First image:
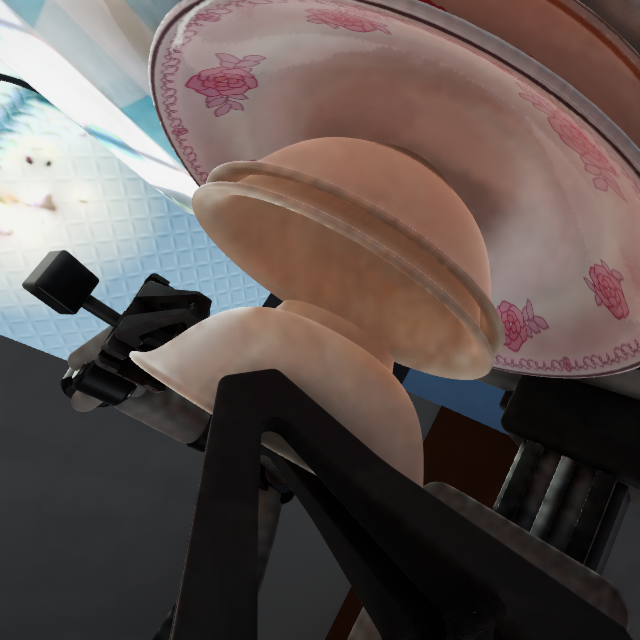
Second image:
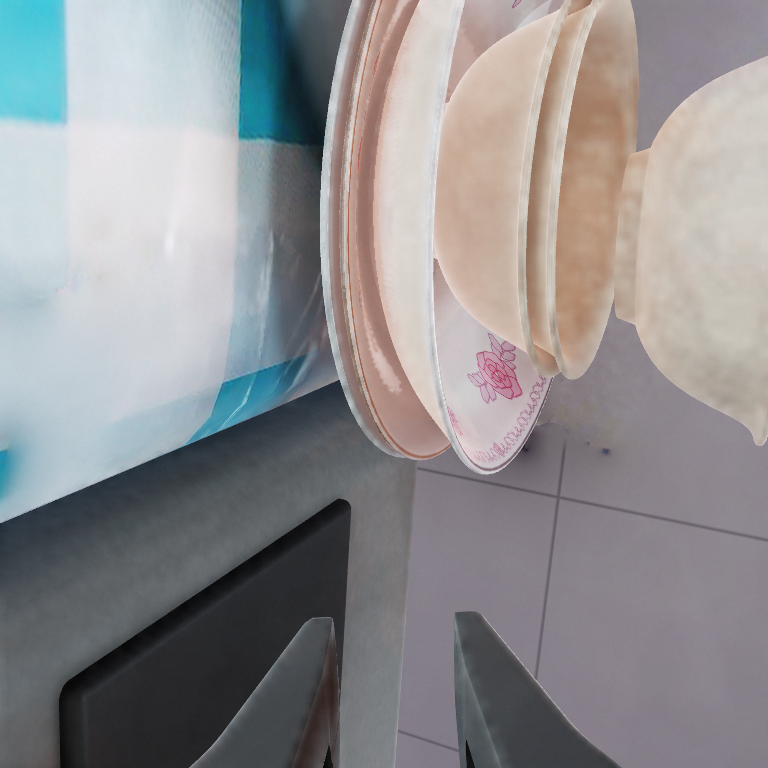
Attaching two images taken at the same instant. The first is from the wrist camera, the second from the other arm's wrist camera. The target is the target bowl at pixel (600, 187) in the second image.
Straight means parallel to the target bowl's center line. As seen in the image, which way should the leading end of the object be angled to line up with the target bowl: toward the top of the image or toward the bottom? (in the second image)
top
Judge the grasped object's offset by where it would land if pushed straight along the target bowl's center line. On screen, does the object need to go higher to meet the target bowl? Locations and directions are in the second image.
Yes
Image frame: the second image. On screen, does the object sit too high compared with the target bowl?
No
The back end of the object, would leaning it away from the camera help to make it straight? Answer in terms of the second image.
No
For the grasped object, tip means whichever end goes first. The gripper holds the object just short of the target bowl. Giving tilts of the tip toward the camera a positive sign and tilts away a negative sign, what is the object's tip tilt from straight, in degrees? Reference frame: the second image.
+3.6°
